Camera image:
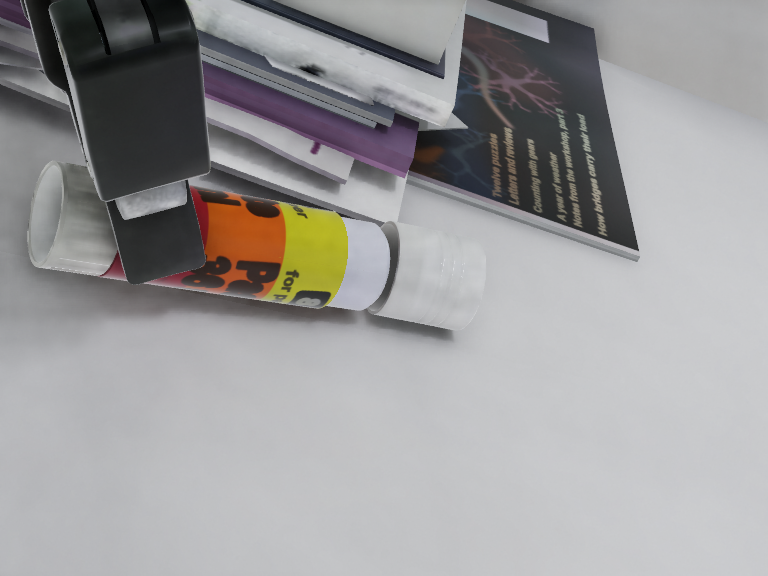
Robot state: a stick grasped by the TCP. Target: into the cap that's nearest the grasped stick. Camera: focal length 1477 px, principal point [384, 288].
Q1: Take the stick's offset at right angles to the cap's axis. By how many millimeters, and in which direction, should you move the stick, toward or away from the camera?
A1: 1.9 mm away from the camera
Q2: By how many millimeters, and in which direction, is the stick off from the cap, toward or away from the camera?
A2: 1.9 mm toward the camera
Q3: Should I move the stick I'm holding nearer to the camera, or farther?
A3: I should move it farther.
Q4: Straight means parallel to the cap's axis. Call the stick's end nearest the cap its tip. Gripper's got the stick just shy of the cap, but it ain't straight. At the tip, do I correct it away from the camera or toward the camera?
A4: Toward
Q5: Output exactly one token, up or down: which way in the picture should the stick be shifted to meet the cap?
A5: up
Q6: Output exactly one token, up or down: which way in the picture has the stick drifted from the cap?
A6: down
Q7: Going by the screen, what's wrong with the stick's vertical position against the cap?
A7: It's low
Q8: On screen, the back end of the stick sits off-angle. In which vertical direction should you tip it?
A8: Up
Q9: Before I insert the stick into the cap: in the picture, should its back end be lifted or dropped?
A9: Lifted
